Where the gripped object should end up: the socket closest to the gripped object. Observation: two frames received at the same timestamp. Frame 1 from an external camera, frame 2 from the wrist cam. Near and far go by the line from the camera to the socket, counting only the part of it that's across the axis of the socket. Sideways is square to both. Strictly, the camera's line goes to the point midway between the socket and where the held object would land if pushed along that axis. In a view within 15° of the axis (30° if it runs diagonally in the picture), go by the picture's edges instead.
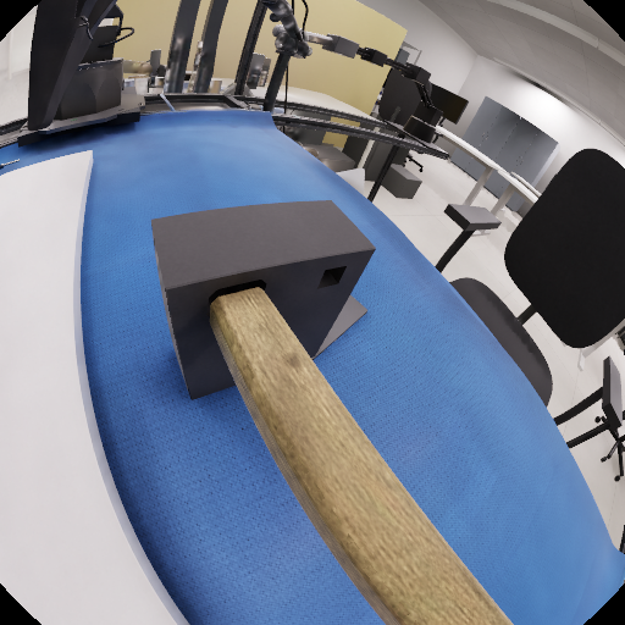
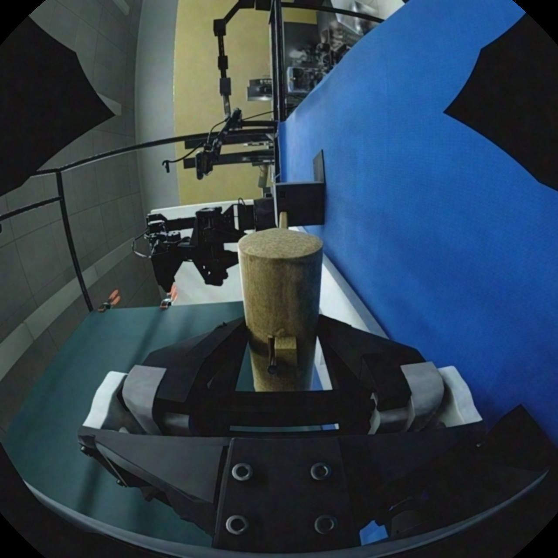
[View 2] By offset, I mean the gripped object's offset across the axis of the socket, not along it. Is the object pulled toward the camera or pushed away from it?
pushed
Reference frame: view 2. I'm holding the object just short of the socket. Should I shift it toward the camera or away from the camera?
I should shift it toward the camera.
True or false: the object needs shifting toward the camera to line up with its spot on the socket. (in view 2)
True
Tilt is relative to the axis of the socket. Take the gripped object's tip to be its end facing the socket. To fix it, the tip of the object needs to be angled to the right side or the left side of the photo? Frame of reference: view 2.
It needs to be angled to the left side.
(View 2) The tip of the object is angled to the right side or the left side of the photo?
It is angled to the right side.
